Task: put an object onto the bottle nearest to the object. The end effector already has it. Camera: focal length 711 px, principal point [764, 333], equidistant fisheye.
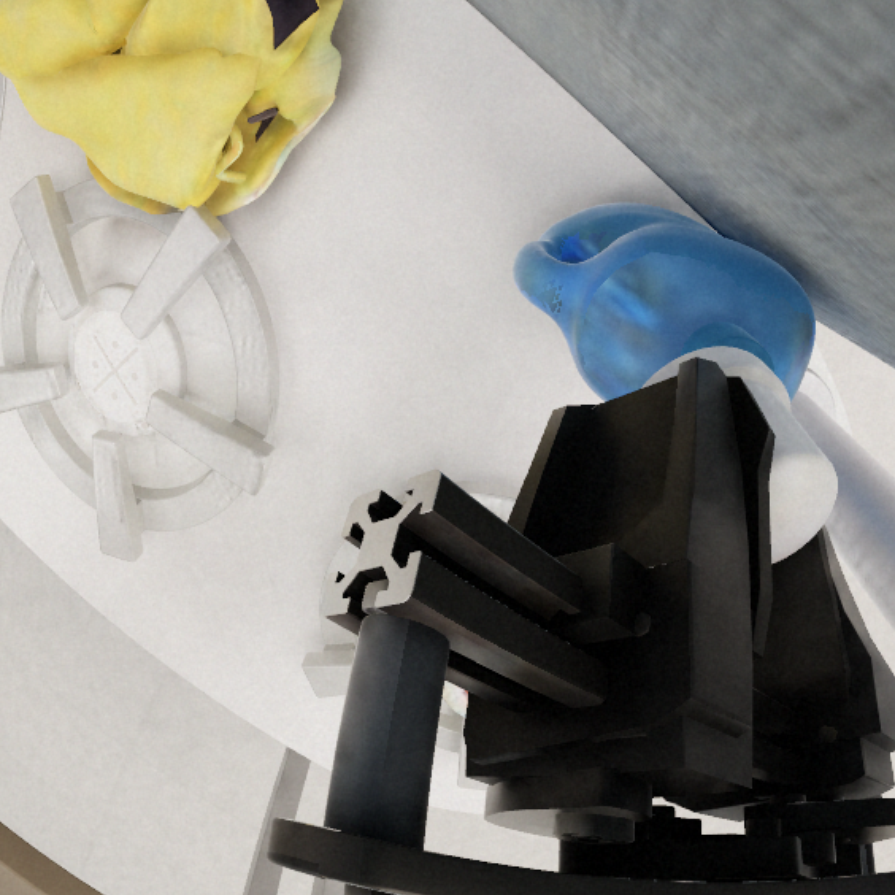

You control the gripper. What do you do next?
Swing the object's back end 13° left and 16° up in the image, pivoting on its leading end. Shift the object 0.94 cm right. Then slide it straight on.
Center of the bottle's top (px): [734, 379]
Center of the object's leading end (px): [701, 418]
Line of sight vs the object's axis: 43°
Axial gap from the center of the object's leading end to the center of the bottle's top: 1.71 cm
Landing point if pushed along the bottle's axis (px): [681, 384]
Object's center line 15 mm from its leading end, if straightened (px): [723, 456]
